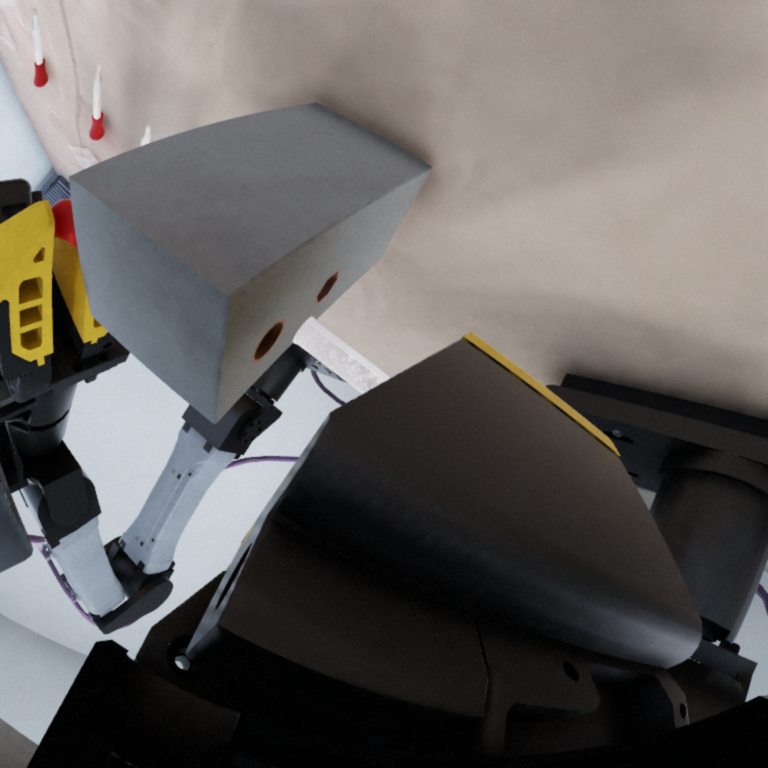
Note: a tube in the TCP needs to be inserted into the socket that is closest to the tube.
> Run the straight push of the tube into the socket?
No. Move the tube 6.8 mm down in the image and 4.3 mm away from the camera. Then push it straight in.

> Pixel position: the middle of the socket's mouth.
(268, 341)

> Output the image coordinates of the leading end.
(302, 329)

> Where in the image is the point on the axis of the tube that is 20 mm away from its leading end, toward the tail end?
(372, 382)

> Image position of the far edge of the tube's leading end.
(304, 331)

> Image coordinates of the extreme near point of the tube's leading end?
(300, 327)

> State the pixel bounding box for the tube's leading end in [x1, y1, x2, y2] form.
[292, 316, 312, 342]

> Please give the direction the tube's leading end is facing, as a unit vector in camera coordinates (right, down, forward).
[-0.79, -0.61, -0.07]

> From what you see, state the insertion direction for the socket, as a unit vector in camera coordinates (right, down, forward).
[-0.81, -0.58, -0.04]

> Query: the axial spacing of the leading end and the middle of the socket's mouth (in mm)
6.1 mm

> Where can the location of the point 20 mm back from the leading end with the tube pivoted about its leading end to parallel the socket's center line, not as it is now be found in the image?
(374, 380)

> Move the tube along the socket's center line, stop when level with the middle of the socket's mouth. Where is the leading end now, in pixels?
(281, 314)
